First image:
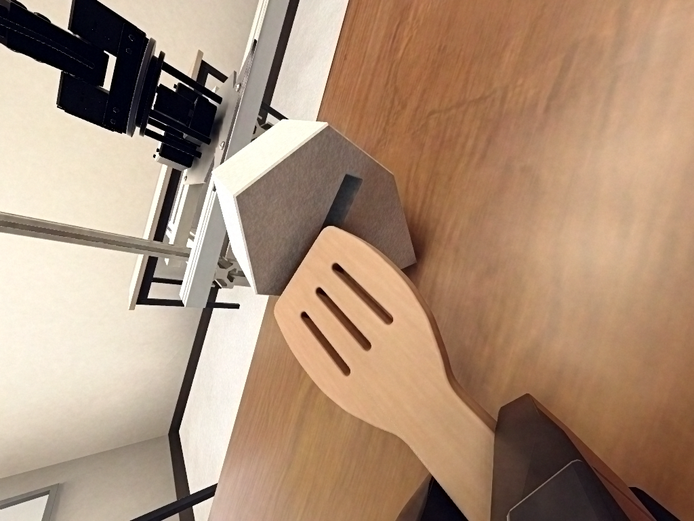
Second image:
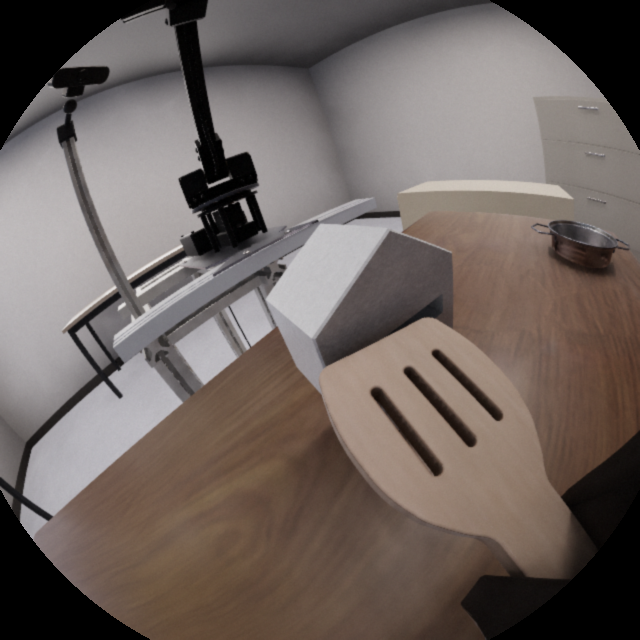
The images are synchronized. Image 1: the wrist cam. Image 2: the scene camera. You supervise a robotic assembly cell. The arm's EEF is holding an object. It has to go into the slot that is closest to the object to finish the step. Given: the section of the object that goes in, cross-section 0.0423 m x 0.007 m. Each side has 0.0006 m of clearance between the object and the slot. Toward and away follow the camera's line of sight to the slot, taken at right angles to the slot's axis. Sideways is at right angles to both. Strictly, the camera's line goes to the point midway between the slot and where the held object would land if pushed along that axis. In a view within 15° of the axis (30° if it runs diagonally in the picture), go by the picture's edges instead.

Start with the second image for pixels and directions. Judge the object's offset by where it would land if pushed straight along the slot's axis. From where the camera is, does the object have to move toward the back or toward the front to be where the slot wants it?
back

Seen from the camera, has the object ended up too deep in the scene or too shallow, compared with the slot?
Too shallow

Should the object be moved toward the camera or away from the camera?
away from the camera

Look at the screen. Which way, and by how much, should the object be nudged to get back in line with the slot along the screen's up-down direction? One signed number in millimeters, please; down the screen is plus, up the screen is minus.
-8 mm

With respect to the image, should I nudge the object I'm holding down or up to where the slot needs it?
up

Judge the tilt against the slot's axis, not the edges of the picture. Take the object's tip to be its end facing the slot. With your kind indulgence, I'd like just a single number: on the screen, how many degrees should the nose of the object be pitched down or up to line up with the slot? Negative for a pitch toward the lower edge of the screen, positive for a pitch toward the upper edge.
-13.6°

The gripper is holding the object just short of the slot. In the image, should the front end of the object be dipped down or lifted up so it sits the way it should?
down

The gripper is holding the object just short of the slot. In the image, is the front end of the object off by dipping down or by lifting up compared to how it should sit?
up

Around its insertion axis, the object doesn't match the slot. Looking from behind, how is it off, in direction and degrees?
Clockwise by 4.0°

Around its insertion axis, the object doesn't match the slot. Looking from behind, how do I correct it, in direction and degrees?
Counter-clockwise by 4.0°

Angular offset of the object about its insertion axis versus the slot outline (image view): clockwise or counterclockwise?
clockwise
